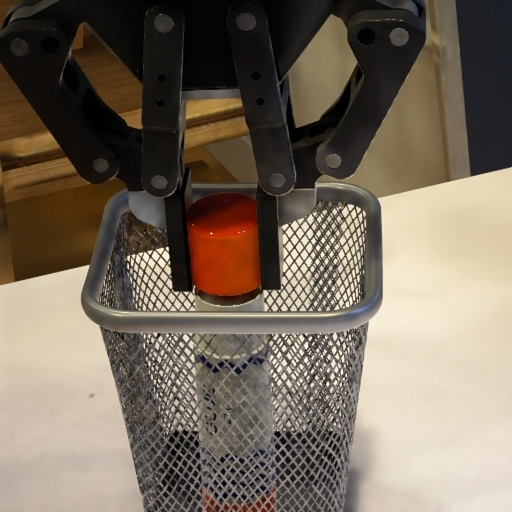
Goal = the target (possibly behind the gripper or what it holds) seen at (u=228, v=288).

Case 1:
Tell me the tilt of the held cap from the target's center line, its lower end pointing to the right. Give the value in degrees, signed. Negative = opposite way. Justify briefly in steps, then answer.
Lower end at (229, 272)
20 mm back along its center line: (225, 223)
If it were straight, that would be at (226, 220)
The difference has a component of 1.3 px to the left
At about 3.01 px/mm, that's 1.3 / 3.01 = 0.4 mm
Its back end leans asin(0.4 / 20) = 1° that way, so its lower end points to the right
Answer: +1
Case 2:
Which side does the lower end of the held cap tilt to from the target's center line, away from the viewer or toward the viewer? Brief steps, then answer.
Lower end at (229, 272)
20 mm back along its center line: (225, 223)
If it were straight, that would be at (226, 220)
The difference has a component of 3.0 px toward the viewer
At about 1.4 px/mm, that's 3.0 / 1.4 = 2.1 mm
Its back end leans asin(2.1 / 20) = 6° that way, so its lower end points away from the viewer
Answer: away
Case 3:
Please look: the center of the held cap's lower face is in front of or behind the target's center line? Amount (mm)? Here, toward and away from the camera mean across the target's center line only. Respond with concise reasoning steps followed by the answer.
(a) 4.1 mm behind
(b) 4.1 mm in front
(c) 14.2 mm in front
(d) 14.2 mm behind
Lower end at (229, 272), target at (228, 288)
Gap along the axis ≈ 4.0 mm
Pushed straight on, it lands at (230, 282)
Its miss has a component of 6.1 px away from the viewer
Scale that way ≈ 1.47 px/mm
Offset = 6.1 / 1.47 = 4.1 mm
Answer: a
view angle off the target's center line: 60°
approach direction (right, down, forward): [0.04, 0.87, 0.48]
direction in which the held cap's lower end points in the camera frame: [0.06, 0.82, 0.58]
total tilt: 6°
